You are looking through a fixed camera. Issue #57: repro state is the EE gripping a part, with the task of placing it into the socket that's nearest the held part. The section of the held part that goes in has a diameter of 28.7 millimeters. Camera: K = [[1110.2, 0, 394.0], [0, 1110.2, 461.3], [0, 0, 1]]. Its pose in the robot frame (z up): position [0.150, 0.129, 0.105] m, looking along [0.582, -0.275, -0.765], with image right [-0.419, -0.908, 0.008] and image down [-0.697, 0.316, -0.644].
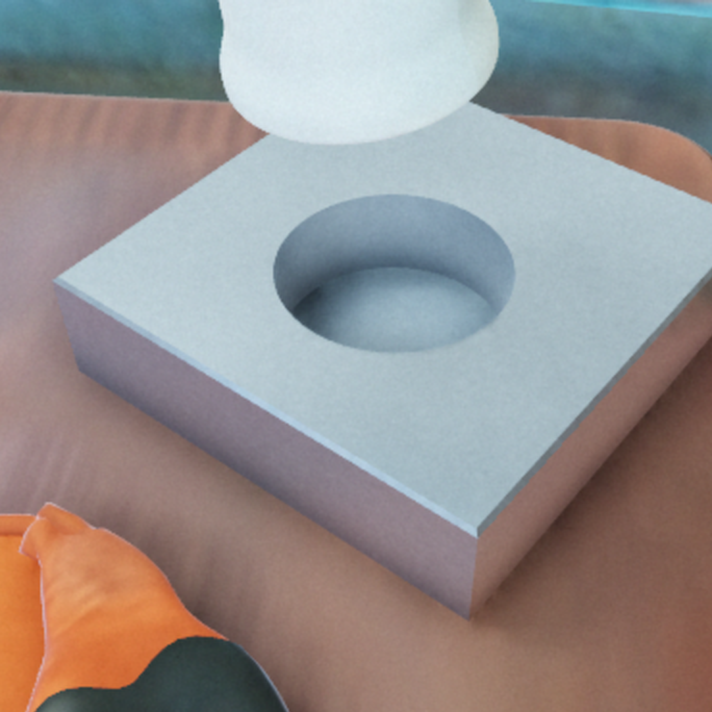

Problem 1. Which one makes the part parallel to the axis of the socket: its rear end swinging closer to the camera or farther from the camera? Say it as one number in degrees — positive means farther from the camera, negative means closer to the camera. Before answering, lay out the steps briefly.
If it were straight, the part would be seen about 60° from end-on
It's seen about 59° from end-on
Its rear end leans 60 - 59 = 1° closer to the camera, so its leading end points farther from the camera
=> 1

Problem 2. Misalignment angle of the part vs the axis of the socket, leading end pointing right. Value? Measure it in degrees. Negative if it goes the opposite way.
7

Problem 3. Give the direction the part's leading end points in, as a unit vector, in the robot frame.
[-0.03, -0.12, -0.99]

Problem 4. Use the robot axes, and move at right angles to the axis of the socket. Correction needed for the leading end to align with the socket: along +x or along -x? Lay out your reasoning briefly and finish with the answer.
Move right ≈ 3.6 mm, along [-0.41, -0.91, 0.00]
Move farther from the camera ≈ 0.1 mm, along [0.91, -0.41, 0.00]
x: 3.6 × -0.41 + 0.1 × 0.91 = -1.4 mm
=> -x

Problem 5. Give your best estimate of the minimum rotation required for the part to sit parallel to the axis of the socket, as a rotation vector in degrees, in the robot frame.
[7, -2, 0]

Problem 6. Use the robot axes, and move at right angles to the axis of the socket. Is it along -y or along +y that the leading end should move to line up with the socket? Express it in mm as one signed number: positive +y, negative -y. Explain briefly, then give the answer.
Move right ≈ 3.6 mm, along [-0.41, -0.91, 0.00]
Move farther from the camera ≈ 0.1 mm, along [0.91, -0.41, 0.00]
y: 3.6 × -0.91 + 0.1 × -0.41 = -3.3 mm
=> -3.3

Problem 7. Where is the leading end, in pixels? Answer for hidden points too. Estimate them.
[361, 65]

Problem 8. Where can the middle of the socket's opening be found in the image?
[394, 268]

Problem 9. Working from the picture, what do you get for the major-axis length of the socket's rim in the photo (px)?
242 px

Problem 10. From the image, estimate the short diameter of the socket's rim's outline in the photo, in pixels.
157 px

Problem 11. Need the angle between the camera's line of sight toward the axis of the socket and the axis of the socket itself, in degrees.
50°

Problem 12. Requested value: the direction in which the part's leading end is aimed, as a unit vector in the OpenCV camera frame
[0.12, 0.62, 0.78]

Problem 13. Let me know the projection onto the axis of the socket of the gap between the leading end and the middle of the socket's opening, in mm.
27.3 mm

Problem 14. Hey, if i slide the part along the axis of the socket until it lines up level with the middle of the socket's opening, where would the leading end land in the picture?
[364, 268]

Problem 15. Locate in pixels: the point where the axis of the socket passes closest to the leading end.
[396, 64]

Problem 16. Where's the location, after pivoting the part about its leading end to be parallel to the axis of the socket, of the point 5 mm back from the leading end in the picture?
[360, 19]

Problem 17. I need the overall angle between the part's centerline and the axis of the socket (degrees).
7°
